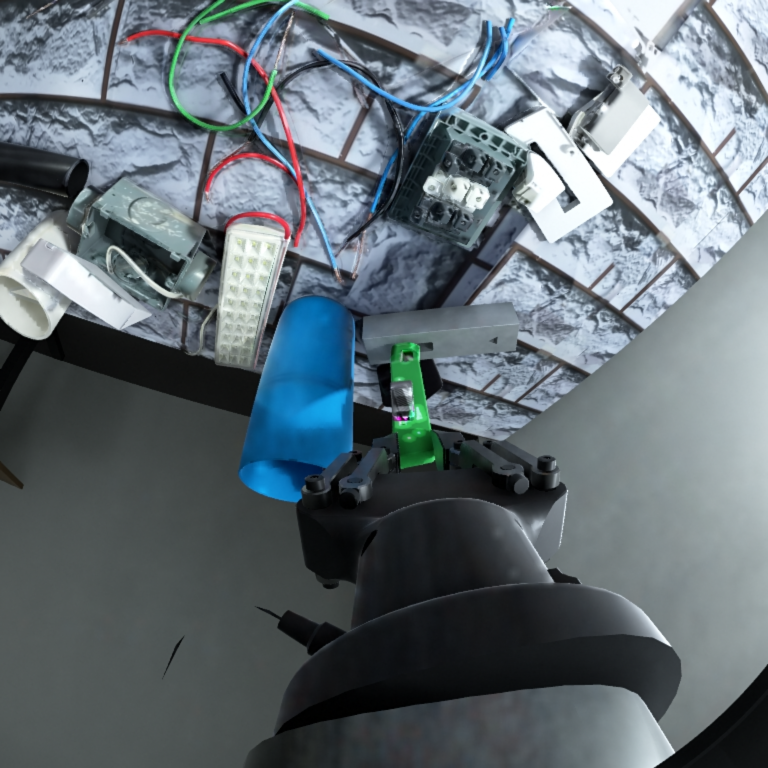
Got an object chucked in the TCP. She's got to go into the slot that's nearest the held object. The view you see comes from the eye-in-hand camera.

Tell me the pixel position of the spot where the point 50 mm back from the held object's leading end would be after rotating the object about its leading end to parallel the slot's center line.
(406, 391)
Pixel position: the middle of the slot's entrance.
(418, 347)
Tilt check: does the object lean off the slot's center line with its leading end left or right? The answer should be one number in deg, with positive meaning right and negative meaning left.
-1
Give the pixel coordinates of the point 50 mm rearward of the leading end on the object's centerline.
(406, 374)
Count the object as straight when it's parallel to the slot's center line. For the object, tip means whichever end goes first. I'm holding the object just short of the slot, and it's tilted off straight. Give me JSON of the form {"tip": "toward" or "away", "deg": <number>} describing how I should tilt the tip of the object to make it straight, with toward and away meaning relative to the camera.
{"tip": "toward", "deg": 21}
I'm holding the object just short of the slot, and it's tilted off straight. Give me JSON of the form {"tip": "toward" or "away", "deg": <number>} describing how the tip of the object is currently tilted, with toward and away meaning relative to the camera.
{"tip": "away", "deg": 21}
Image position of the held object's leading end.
(404, 347)
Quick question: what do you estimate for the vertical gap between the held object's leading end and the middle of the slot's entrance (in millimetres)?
3 mm
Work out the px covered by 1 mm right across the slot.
1.1
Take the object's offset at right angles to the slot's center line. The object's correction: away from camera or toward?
Away from the camera.
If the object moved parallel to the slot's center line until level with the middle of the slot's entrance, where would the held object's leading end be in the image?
(404, 344)
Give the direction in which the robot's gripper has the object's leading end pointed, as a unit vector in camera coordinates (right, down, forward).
[0.02, -0.53, 0.85]
